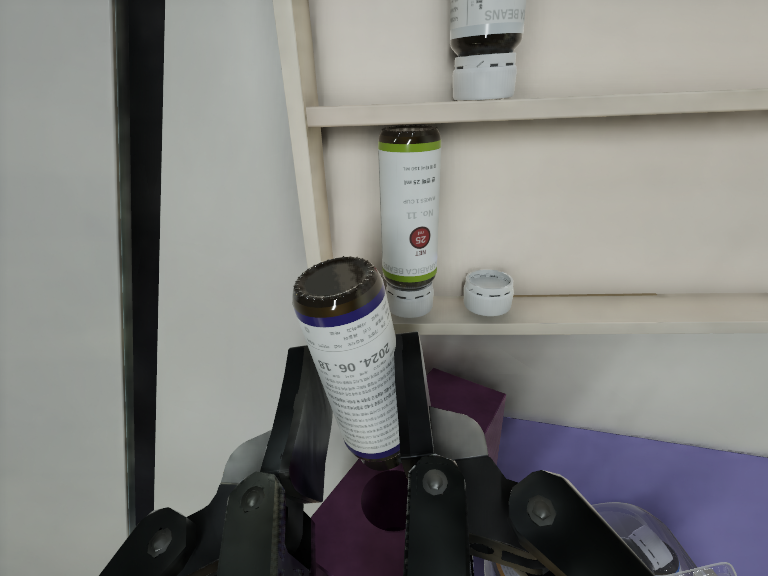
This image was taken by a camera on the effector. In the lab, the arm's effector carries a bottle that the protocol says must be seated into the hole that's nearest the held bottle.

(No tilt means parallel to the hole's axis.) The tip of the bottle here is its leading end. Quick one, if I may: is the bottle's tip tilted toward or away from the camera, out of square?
Away
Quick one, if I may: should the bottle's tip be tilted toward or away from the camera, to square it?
Toward
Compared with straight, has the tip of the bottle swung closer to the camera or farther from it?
farther
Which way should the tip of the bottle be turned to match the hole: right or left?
Left
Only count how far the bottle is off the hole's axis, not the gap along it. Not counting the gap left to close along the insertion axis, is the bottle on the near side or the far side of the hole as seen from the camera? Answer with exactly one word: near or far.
near
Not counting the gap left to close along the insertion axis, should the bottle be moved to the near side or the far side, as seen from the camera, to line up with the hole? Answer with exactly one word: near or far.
far
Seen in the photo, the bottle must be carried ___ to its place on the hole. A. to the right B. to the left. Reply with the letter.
A
